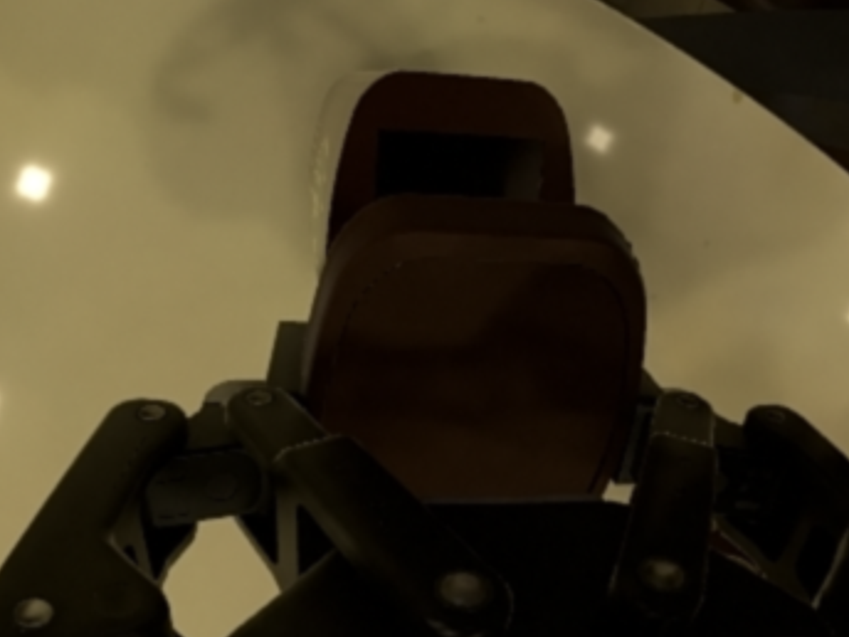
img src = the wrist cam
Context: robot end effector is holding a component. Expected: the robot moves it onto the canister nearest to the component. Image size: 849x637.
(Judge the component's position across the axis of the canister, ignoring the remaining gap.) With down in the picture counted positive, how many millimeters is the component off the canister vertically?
24.4 mm

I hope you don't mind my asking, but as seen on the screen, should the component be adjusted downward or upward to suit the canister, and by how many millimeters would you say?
Upward, 24.4 mm

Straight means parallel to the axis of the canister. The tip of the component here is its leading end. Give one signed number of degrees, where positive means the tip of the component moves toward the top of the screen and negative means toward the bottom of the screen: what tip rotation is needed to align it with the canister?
-10

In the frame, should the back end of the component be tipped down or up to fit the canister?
up

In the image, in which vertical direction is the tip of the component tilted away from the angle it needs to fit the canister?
Up

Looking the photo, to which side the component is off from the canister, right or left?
Left

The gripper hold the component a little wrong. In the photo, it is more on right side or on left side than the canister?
Left side

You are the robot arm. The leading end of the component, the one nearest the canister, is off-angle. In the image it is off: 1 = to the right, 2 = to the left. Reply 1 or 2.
1

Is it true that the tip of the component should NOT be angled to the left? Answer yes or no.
no

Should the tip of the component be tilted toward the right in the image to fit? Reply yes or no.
no
